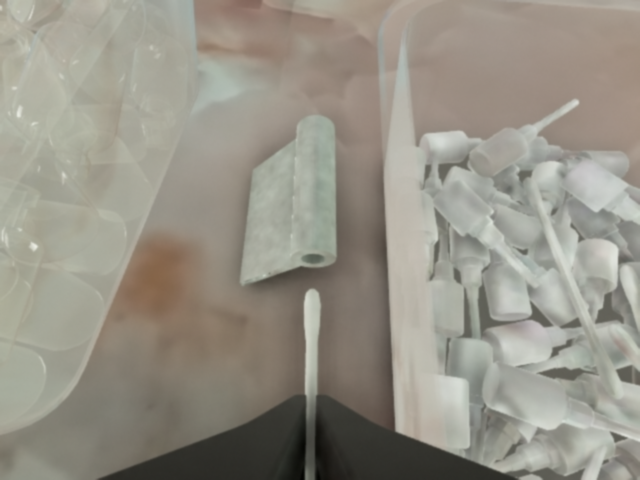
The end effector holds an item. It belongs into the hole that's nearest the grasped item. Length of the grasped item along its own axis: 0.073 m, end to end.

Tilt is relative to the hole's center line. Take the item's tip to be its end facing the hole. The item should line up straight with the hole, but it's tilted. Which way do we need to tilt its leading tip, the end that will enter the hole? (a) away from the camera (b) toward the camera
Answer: a
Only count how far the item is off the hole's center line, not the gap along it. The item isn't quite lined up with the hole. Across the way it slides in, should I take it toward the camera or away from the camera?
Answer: away
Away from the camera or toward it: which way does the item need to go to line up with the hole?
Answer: away
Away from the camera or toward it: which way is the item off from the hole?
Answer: toward
